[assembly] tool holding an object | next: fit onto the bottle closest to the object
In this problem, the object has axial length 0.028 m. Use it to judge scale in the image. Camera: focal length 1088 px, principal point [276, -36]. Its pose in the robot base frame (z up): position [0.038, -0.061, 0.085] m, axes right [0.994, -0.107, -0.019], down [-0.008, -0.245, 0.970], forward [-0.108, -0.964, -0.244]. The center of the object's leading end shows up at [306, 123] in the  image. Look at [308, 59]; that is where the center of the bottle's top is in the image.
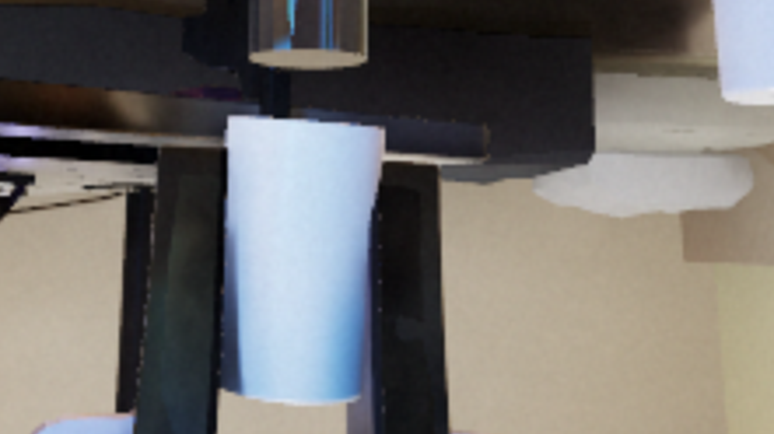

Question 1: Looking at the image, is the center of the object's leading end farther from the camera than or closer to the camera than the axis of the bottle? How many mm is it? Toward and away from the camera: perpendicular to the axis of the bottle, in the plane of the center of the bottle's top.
Hard to tell from this view: probably between 5.0 mm closer and 6.0 mm farther. A closer look or another angle would help.

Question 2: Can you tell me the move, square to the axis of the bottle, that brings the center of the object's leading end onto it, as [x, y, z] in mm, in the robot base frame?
[0.0, -0.5, 0.0]

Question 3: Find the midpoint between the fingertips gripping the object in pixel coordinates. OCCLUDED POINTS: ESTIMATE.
[291, 185]

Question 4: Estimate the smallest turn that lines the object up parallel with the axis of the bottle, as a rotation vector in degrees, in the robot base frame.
[-4, 4, 0]

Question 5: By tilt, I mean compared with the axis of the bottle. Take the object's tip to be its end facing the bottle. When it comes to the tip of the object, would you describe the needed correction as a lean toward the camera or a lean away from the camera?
Away

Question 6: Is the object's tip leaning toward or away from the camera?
It's leaning toward the camera.

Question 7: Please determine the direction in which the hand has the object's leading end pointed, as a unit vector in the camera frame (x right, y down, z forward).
[0.08, -0.98, 0.17]

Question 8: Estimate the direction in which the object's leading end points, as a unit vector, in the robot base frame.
[0.07, 0.07, -1.00]

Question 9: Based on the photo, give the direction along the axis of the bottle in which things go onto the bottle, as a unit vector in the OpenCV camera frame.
[0.02, -0.97, 0.24]

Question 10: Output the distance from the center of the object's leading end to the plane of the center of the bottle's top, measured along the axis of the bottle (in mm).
7.1

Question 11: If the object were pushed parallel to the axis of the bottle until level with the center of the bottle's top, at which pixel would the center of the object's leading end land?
[307, 59]

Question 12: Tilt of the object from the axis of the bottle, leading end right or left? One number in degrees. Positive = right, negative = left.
3.4

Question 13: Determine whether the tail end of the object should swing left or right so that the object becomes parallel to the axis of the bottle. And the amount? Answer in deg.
3.4° right

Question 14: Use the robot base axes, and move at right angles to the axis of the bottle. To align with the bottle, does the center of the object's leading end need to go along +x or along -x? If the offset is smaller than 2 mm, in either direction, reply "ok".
ok
